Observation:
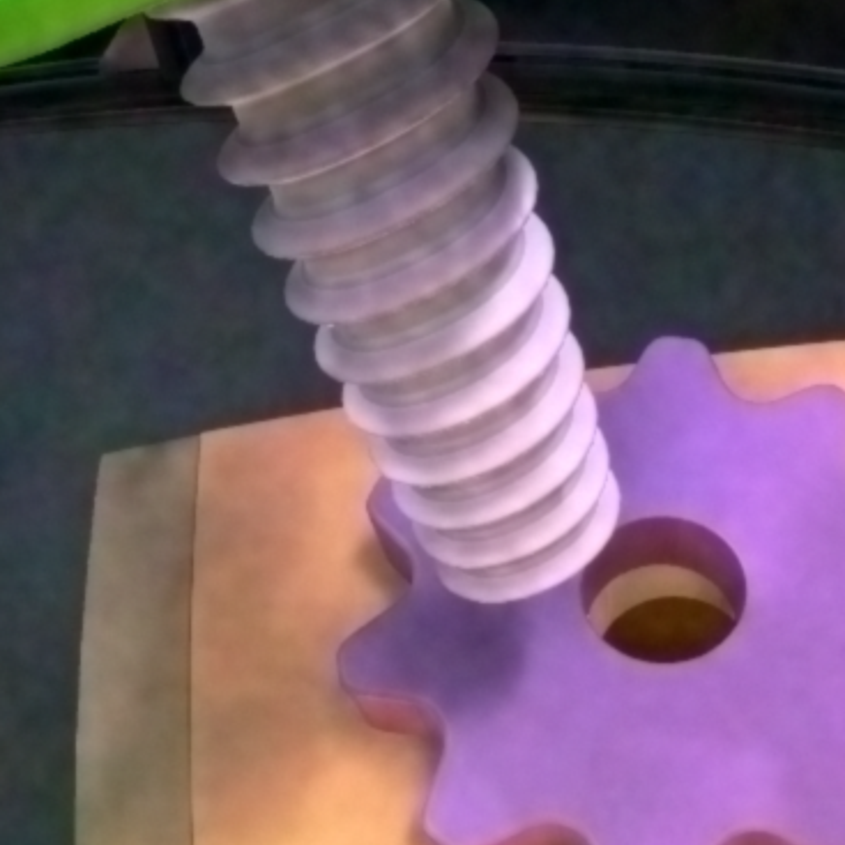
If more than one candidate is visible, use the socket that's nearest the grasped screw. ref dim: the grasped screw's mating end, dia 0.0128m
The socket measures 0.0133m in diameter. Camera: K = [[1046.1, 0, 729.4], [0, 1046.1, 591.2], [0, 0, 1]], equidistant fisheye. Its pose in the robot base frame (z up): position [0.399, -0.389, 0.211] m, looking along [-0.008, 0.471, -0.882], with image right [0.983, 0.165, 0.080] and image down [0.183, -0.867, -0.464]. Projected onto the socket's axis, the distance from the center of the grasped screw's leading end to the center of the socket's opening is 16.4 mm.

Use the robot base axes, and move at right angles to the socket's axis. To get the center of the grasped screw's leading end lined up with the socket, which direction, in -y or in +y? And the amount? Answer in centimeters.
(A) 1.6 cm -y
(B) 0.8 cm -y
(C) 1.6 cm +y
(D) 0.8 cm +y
D
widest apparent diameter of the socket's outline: 166 px
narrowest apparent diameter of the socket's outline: 143 px
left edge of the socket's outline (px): (580, 591)

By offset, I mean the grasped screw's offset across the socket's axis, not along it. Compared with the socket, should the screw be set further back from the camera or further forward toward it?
Further back

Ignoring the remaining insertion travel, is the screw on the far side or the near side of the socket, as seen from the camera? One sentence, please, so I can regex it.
It is on the near side.
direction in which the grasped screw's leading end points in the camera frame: [0.07, 0.50, 0.86]

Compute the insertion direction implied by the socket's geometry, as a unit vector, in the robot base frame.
[0.00, 0.00, -1.00]

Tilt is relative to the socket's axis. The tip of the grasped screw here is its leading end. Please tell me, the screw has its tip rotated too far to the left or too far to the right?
Too far to the right.

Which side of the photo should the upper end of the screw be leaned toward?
The right.

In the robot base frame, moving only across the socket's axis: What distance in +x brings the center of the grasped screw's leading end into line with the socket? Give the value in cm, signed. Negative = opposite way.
0.8

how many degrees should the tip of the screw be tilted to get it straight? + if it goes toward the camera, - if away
-4°

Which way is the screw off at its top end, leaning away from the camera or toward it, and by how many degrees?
Away from the camera, 4°

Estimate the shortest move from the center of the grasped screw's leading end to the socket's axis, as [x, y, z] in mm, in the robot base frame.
[8.4, 7.5, 0.0]
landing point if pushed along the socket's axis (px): (540, 649)
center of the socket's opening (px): (663, 586)
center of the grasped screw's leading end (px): (520, 544)
